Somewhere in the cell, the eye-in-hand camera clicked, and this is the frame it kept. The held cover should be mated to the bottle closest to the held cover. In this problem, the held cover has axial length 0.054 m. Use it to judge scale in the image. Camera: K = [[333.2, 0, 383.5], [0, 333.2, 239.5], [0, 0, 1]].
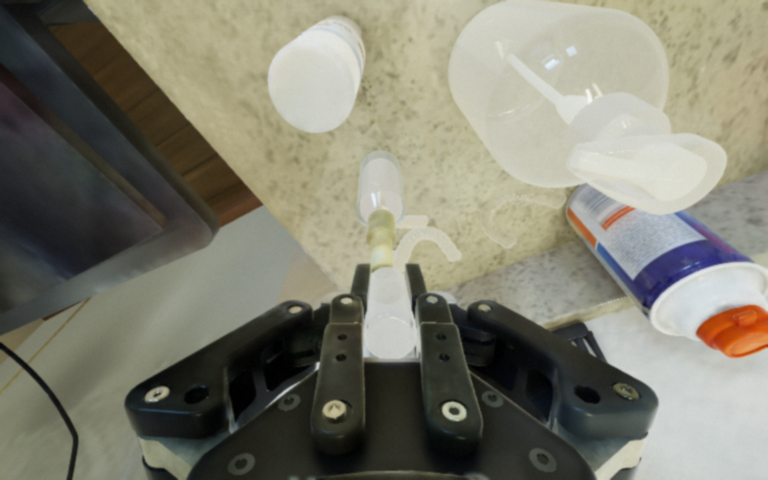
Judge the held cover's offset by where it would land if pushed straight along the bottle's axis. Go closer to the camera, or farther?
Closer.
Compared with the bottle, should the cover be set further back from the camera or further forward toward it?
Further forward
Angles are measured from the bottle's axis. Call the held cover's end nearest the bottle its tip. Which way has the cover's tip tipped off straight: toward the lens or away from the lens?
Away from the lens, by 25°.
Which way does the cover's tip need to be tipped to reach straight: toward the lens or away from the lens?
Toward the lens, by 25°.
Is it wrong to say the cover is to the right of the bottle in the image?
No
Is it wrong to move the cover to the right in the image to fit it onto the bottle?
Yes
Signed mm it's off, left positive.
-2.3 mm
